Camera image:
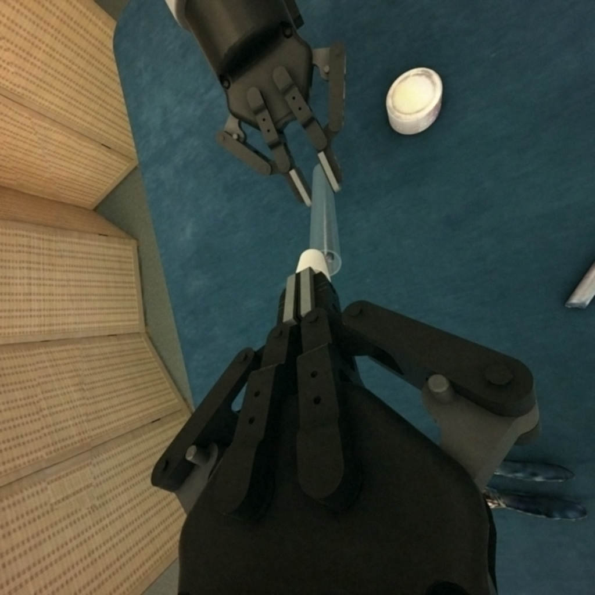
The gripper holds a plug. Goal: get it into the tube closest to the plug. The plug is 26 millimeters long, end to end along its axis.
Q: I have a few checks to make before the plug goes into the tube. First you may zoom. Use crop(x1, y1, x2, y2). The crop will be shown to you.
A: crop(260, 200, 360, 300)
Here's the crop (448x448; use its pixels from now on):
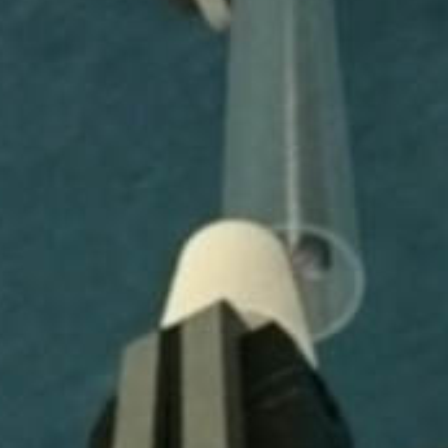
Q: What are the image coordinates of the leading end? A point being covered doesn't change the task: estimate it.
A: (234, 265)
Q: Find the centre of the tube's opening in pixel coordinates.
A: (291, 288)
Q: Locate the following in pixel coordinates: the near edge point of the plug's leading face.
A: (232, 218)
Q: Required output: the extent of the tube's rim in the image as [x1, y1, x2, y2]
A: [227, 232, 355, 341]
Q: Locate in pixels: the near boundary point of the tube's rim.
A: (291, 231)
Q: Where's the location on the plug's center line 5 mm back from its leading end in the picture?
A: (234, 285)
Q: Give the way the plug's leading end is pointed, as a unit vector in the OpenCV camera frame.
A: [0.04, -0.64, 0.76]
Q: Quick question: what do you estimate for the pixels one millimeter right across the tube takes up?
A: 6.9
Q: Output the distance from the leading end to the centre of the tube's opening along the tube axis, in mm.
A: 2 mm
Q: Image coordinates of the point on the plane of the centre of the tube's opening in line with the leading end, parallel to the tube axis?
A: (234, 259)
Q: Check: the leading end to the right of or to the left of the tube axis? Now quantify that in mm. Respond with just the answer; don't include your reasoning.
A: Left, 8 mm
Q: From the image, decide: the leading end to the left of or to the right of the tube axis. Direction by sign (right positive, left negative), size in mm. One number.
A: -8
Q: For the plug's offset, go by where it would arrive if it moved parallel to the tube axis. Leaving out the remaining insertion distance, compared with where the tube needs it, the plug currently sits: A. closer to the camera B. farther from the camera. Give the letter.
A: A
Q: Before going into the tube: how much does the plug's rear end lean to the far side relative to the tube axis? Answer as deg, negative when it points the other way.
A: 0
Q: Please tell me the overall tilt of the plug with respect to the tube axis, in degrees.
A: 1°
